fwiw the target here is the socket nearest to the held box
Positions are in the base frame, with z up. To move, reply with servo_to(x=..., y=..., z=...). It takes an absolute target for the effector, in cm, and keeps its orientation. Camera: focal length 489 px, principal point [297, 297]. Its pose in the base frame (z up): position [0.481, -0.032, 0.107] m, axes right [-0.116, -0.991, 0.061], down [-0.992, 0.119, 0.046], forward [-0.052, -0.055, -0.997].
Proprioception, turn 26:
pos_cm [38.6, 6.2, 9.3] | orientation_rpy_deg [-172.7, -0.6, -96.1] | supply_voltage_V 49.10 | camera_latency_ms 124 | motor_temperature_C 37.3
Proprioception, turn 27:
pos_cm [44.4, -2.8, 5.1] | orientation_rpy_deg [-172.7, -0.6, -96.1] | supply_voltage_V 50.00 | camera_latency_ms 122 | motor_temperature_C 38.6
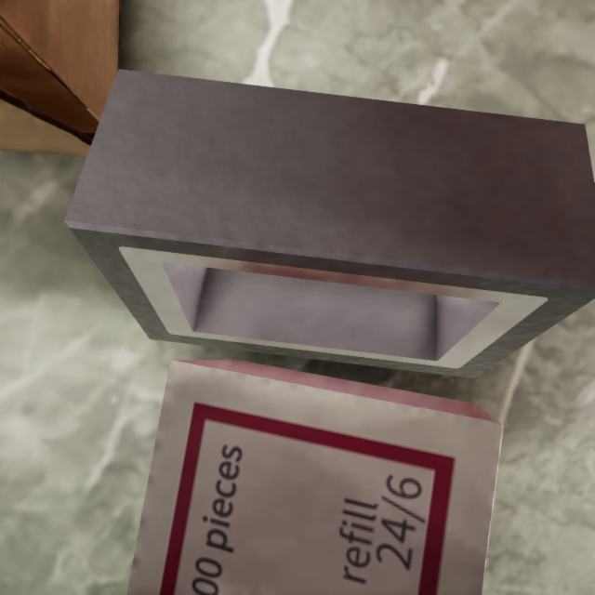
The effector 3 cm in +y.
servo_to(x=44.4, y=0.2, z=5.1)
